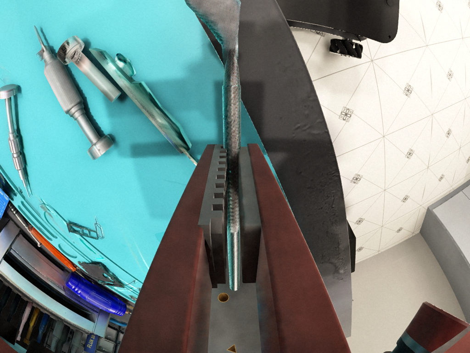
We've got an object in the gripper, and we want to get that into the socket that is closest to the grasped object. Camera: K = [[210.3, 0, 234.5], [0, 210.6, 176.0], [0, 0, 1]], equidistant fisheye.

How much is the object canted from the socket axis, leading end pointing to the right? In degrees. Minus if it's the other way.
-1

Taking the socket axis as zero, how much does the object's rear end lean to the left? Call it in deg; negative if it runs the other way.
-1

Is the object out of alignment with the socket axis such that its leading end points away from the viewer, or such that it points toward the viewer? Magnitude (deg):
Toward, 7°

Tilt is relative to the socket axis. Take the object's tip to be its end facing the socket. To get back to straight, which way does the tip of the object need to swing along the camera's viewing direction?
Away from the camera
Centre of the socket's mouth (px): (223, 297)
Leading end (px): (234, 287)
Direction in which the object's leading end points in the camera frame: [0.01, 0.88, 0.47]
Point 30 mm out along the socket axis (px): (219, 275)
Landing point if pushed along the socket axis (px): (235, 297)
